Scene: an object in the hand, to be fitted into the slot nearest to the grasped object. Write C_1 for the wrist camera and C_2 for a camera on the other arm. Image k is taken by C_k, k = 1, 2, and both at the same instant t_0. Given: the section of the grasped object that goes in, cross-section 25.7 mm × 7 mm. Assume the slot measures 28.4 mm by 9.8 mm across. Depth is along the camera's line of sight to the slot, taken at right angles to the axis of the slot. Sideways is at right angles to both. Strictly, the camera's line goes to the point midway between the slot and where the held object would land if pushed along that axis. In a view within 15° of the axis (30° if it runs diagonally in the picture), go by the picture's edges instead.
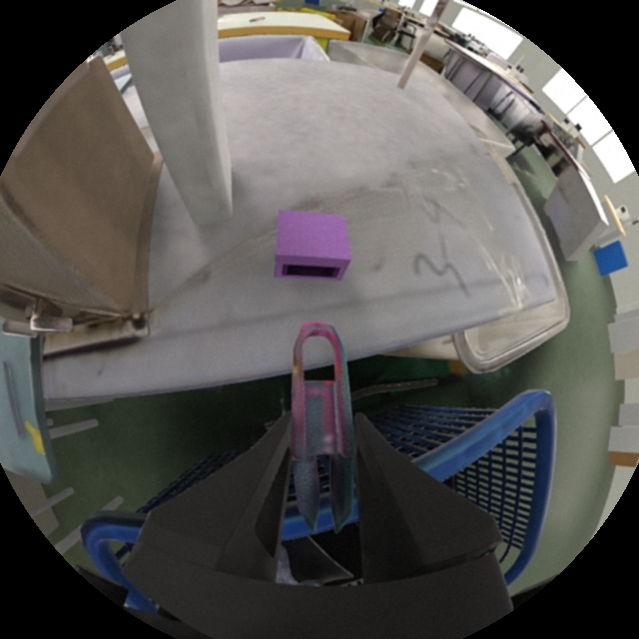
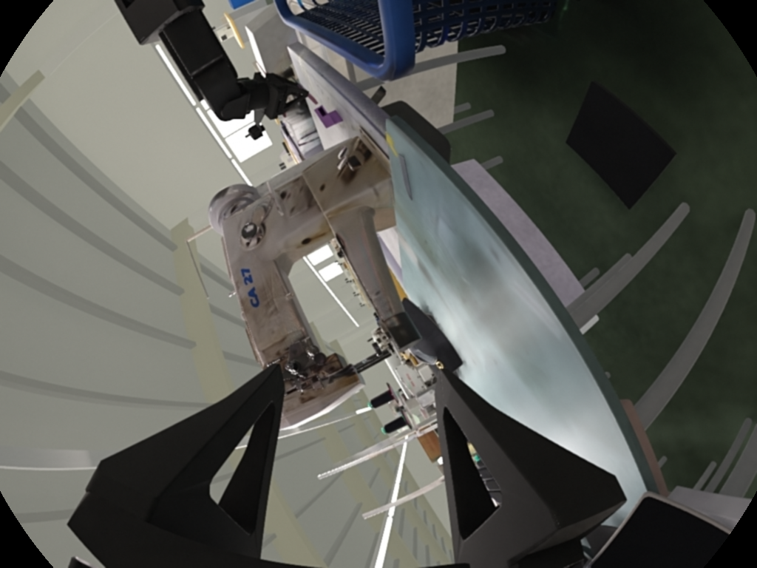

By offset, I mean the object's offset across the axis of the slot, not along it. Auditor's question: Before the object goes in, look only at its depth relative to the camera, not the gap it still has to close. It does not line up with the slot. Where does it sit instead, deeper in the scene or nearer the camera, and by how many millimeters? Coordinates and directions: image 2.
Deeper in the scene, 2.3 mm

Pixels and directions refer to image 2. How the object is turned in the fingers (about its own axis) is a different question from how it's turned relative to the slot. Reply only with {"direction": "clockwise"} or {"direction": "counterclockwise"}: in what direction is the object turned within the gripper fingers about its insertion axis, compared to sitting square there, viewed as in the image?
{"direction": "clockwise"}

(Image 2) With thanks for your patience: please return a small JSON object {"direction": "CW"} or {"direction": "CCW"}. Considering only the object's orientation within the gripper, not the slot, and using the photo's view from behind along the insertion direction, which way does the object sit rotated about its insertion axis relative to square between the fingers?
{"direction": "CW"}

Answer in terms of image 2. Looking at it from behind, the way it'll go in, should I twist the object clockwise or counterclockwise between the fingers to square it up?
counterclockwise

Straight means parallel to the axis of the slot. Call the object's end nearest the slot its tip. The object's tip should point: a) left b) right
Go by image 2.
a

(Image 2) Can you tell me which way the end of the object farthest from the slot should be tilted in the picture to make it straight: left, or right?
Right

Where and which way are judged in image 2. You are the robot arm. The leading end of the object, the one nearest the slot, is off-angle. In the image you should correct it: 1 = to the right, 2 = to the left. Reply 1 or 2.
2

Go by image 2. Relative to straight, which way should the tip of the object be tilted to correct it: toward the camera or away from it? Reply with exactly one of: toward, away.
toward
